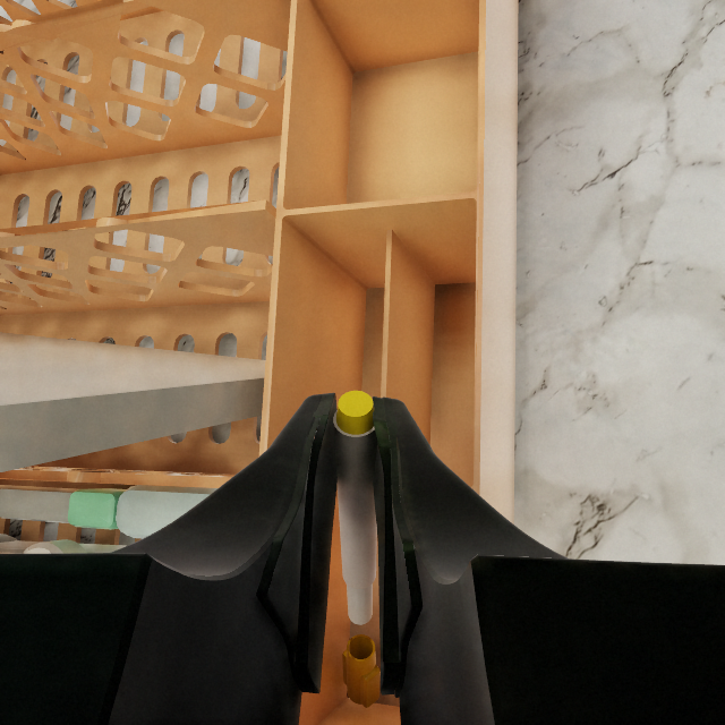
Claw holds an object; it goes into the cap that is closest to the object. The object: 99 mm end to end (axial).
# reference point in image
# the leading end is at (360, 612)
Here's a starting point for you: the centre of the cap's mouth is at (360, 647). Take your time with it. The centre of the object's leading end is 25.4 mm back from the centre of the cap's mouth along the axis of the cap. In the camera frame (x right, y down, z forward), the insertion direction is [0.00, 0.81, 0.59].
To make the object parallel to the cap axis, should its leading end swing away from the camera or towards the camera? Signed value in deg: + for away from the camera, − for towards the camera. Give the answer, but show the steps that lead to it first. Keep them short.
If it were straight, the object would be seen about 33° from end-on
It's seen about 24° from end-on
Its rear end leans 33 - 24 = 9° towards the camera, so its leading end points away from the camera
Answer: -9
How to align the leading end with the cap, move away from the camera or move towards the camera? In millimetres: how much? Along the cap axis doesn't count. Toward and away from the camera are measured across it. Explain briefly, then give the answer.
Leading end at (360, 612), cap at (360, 647)
Gap along the axis ≈ 25.4 mm
Pushed straight in, it lands at (360, 656)
Its miss has a component of 9.2 px towards the camera
Scale that way ≈ 2.81 px/mm
Offset = 9.2 / 2.81 = 3.3 mm
Answer: away, 3.3 mm
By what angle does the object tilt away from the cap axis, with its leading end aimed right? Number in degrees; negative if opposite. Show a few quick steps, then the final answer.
Leading end at (360, 612)
50 mm back along its center line: (358, 529)
If it were straight, that would be at (359, 503)
The difference has a component of 1.2 px left
At about 3.8 px/mm, that's 1.2 / 3.8 = 0.3 mm
Its rear end leans asin(0.3 / 50) = 0° that way
Answer: 0
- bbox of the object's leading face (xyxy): [348, 601, 372, 624]
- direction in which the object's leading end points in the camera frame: [0.01, 0.71, 0.71]
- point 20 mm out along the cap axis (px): (360, 613)
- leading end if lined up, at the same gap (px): (360, 603)
